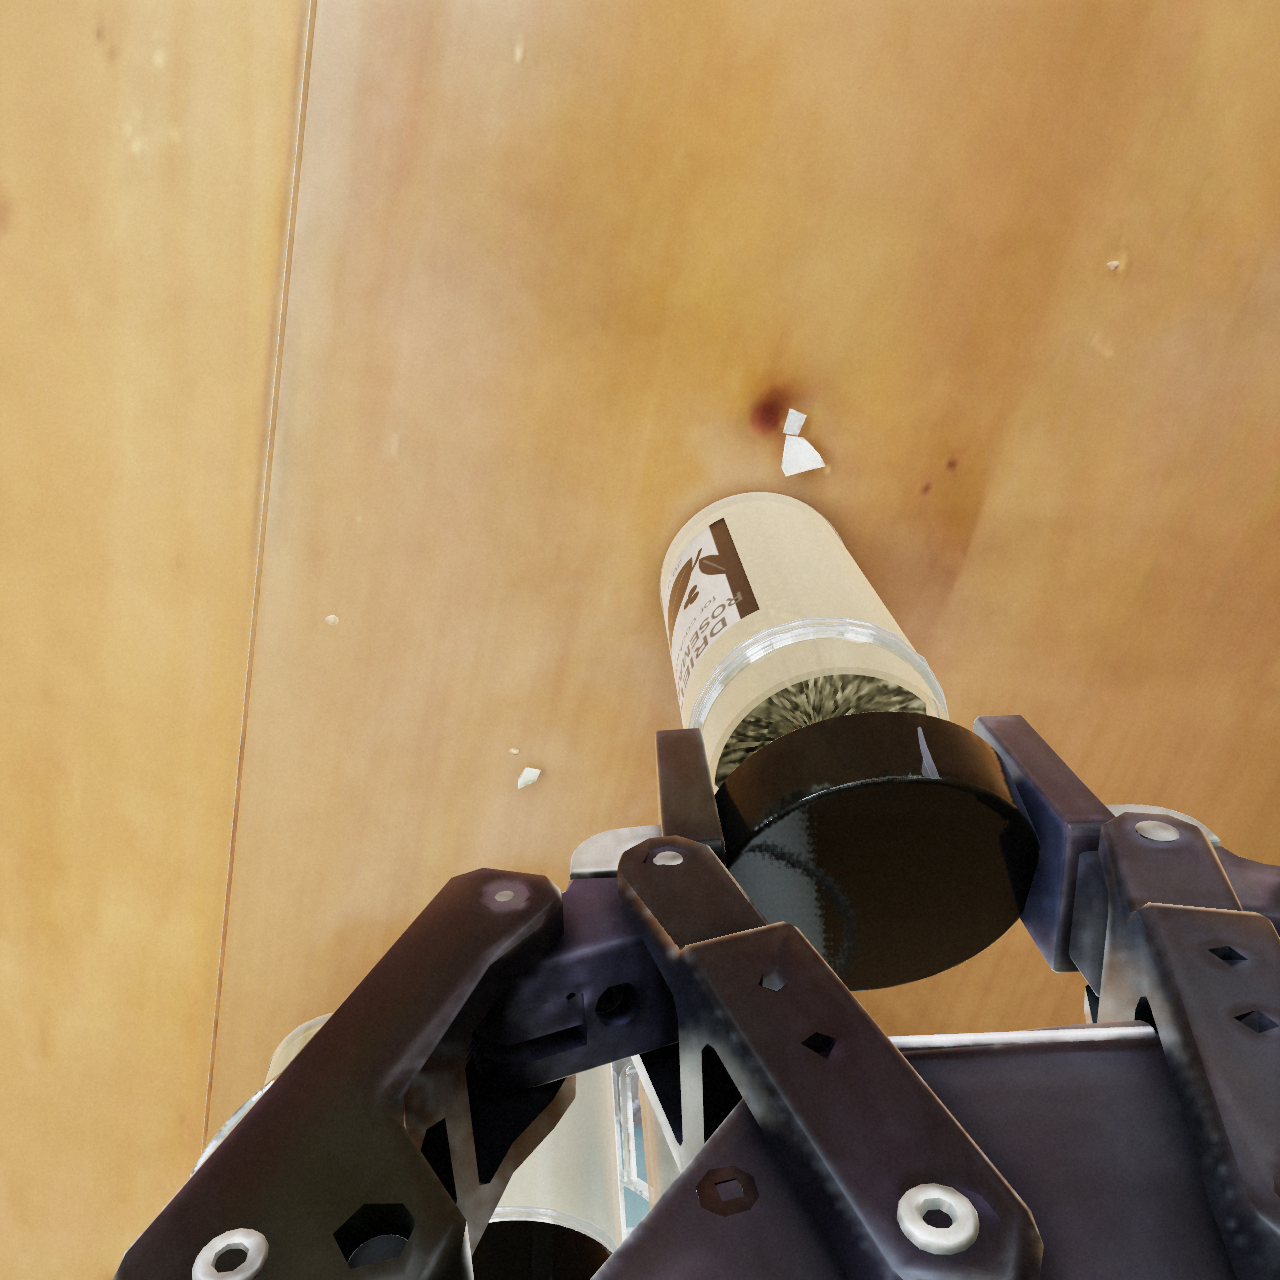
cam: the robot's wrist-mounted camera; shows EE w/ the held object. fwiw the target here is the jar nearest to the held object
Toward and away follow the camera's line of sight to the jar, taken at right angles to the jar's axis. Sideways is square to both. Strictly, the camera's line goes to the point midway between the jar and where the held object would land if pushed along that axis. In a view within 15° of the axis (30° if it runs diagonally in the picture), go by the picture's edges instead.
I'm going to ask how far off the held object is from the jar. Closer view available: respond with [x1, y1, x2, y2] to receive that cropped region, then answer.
[600, 600, 1160, 1160]
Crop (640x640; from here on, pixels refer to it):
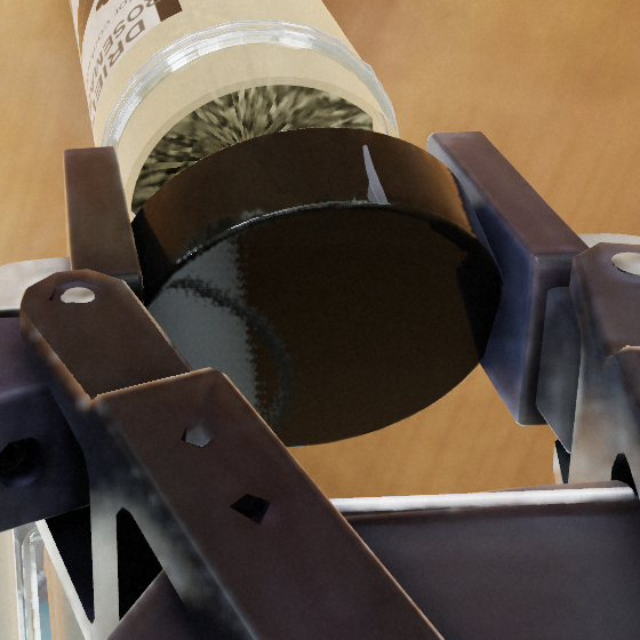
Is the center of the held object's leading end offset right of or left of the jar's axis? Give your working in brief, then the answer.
Leading end at [293, 258], jar at [268, 209]
Gap along the axis ≈ 11.8 mm
Pushed straight on, it lands at [273, 209]
Its miss has a component of 4.7 px right
Scale that way ≈ 7.52 px/mm
Offset = 4.7 / 7.52 = 0.6 mm
=> right
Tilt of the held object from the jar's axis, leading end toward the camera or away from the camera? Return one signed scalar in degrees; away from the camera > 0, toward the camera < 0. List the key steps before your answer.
Leading end at [293, 258]
10 mm back along its center line: [311, 322]
If it were straight, that would be at [312, 306]
The difference has a component of 16.1 px away from the camera
At about 6.86 px/mm, that's 16.1 / 6.86 = 2.3 mm
Its tail end leans asin(2.3 / 10) = 13° that way, so its leading end points toward the camera
=> -13
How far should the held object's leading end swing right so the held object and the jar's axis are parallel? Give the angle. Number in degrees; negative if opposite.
-5
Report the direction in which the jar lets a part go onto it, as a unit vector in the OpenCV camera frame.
[-0.05, -0.40, 0.91]
